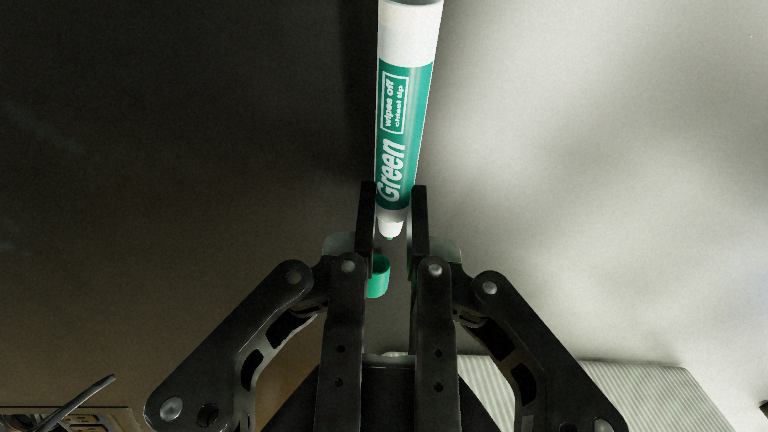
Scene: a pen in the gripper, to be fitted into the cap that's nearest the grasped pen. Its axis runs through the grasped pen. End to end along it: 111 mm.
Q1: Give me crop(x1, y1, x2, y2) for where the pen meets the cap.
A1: crop(290, 140, 460, 310)
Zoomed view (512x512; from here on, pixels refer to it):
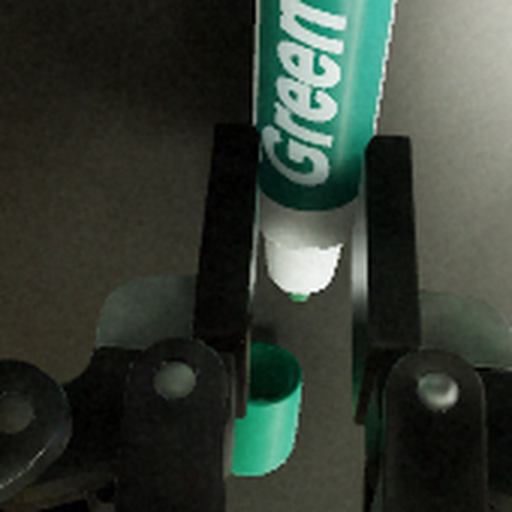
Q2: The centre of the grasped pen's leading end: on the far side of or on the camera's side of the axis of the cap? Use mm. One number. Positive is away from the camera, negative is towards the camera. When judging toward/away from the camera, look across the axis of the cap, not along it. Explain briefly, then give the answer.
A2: Leading end at [298, 294], cap at [260, 372]
Gap along the axis ≈ 26.7 mm
Pushed straight in, it lands at [288, 388]
Its miss has a component of 13.3 px towards the camera
Scale that way ≈ 4.19 px/mm
Offset = 13.3 / 4.19 = 3.2 mm
Answer: -3.2
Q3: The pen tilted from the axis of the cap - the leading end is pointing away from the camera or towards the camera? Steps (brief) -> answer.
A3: If it were straight, the pen would be seen about 42° from end-on
It's seen about 39° from end-on
Its back end leans 42 - 39 = 3° towards the camera, so its leading end points away from the camera
Answer: Away
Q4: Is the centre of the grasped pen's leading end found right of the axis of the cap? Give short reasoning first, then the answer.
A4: Leading end at [298, 294], cap at [260, 372]
Gap along the axis ≈ 26.7 mm
Pushed straight in, it lands at [288, 388]
Its miss has a component of 29.4 px right
Scale that way ≈ 5.22 px/mm
Offset = 29.4 / 5.22 = 5.6 mm
Answer: Yes
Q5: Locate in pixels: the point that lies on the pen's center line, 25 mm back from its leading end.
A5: [307, 194]
